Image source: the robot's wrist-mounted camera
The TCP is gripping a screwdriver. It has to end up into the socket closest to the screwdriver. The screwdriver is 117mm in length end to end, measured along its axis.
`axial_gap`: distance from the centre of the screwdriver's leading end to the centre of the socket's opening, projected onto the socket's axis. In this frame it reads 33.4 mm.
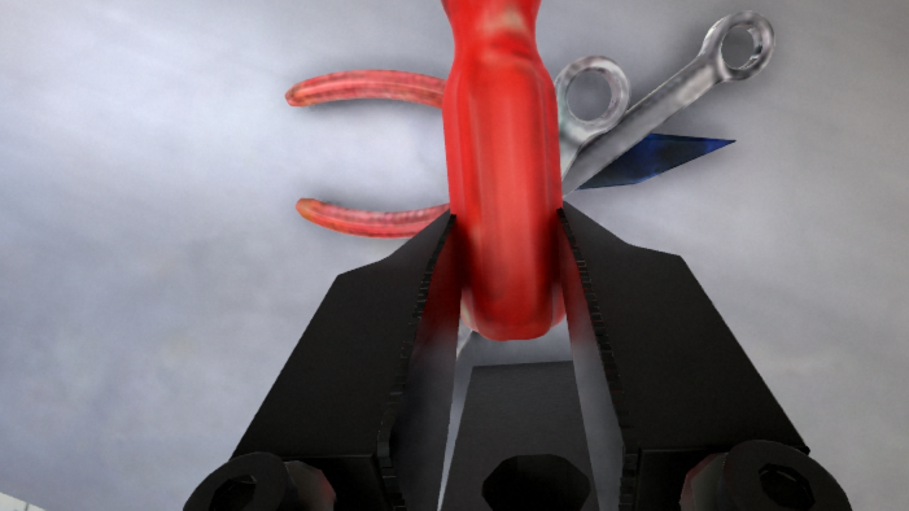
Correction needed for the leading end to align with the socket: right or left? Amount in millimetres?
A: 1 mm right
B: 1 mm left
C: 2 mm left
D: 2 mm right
D

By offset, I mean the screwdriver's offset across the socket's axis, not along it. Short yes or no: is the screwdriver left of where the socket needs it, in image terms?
Yes

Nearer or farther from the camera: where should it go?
farther

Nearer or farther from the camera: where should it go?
farther

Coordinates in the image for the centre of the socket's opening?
(535, 486)

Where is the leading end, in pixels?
(514, 331)

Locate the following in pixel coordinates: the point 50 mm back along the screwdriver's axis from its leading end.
(496, 65)

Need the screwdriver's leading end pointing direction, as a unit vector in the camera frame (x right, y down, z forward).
[0.07, 0.99, 0.10]

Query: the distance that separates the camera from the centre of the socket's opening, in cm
10.4 cm

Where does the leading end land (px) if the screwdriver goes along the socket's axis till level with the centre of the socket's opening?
(527, 493)
